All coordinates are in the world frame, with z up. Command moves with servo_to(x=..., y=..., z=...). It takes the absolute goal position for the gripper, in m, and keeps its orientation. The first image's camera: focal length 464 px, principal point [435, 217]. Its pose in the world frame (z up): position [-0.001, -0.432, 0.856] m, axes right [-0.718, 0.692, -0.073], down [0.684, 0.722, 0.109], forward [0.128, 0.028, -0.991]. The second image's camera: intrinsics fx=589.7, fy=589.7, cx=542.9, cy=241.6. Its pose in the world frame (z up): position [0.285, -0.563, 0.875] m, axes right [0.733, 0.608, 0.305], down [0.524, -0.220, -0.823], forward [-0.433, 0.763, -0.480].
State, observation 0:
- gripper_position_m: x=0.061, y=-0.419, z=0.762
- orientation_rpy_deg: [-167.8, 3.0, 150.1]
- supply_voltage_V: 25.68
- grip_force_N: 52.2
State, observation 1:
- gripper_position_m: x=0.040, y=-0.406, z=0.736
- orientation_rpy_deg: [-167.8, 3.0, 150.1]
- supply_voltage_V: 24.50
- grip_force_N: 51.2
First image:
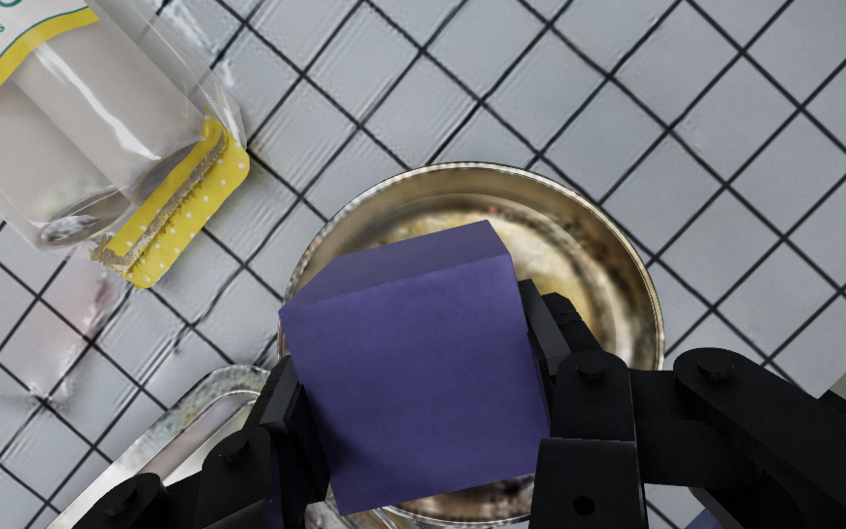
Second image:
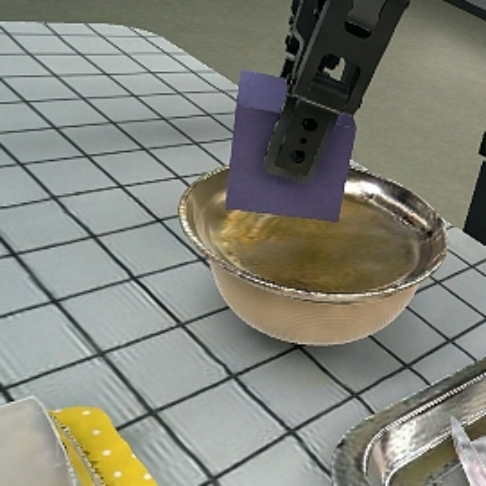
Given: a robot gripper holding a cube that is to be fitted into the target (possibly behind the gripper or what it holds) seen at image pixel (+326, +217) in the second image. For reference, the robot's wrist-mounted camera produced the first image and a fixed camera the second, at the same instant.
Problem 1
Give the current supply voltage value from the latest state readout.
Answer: 24.50 V

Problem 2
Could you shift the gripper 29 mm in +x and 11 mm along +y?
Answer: servo_to(x=0.069, y=-0.395, z=0.736)
